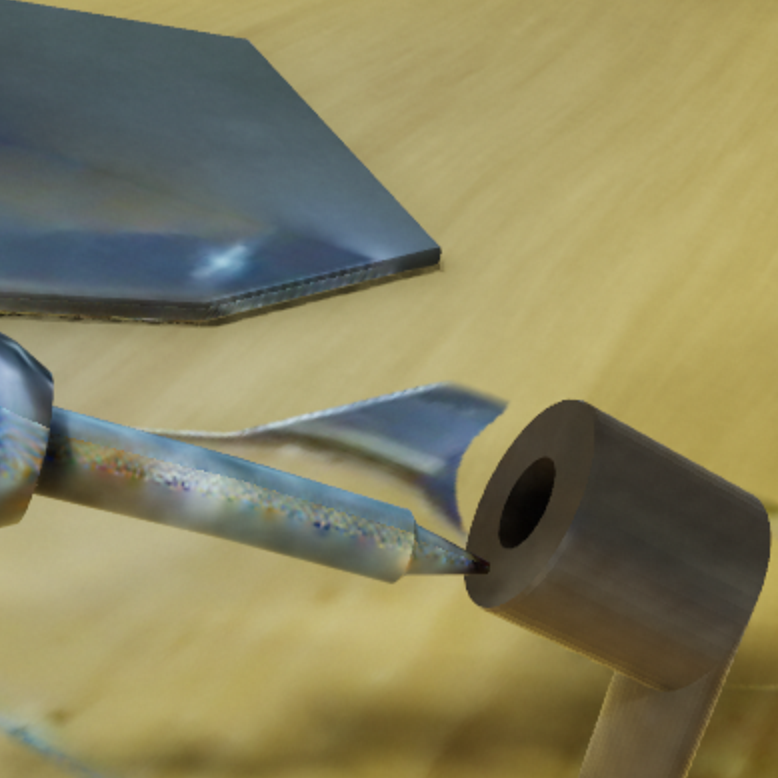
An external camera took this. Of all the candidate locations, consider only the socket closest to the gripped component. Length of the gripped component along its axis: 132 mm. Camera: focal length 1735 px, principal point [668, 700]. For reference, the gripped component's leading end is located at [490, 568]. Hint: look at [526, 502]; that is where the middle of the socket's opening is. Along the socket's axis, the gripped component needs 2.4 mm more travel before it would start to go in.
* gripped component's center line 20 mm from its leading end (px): [278, 520]
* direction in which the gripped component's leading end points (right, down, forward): [0.85, 0.17, 0.50]
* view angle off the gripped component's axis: 66°
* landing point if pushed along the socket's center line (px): [512, 579]
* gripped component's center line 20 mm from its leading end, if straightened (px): [293, 475]

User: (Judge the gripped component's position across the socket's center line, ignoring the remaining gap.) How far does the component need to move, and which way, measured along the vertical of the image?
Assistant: 6.9 mm toward the top

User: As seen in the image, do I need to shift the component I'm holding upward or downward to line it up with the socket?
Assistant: upward

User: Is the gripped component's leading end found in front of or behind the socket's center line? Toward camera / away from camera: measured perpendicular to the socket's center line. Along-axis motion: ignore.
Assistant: in front

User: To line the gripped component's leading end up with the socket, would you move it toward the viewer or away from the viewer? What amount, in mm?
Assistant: 4.6 mm away

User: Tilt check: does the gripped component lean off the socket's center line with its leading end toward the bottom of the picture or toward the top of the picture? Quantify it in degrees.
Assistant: 12° up

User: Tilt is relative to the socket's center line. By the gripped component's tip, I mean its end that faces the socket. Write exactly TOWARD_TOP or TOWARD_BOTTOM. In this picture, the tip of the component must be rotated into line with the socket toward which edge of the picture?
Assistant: TOWARD_BOTTOM
